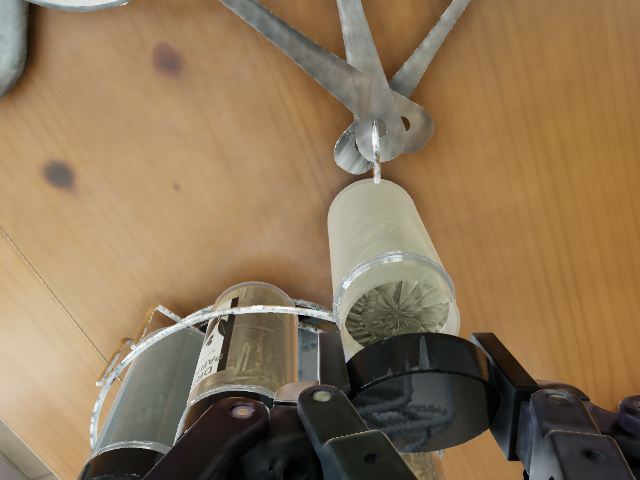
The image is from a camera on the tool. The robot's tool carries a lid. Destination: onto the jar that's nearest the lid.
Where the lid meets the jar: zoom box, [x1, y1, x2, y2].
[290, 180, 590, 480]
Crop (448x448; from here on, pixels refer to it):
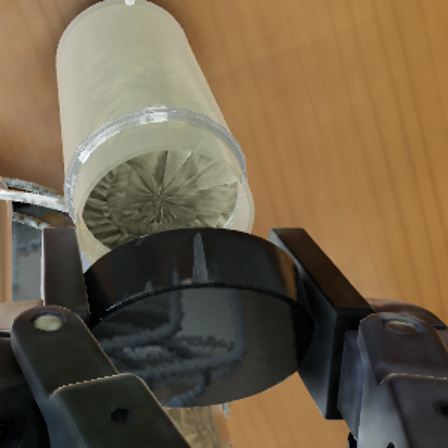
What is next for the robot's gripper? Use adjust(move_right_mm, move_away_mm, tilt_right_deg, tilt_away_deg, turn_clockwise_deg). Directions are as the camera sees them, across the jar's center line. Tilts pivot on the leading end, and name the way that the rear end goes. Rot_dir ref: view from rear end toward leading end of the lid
adjust(-0.1, -2.2, 4, -14, 0)
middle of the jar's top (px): [165, 221]
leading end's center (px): [185, 296]
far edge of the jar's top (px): [182, 288]
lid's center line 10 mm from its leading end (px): [193, 342]
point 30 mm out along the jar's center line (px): [190, 318]
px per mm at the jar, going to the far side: 3.6
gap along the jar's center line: 22 mm
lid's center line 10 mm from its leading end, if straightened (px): [195, 333]
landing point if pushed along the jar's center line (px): [167, 229]
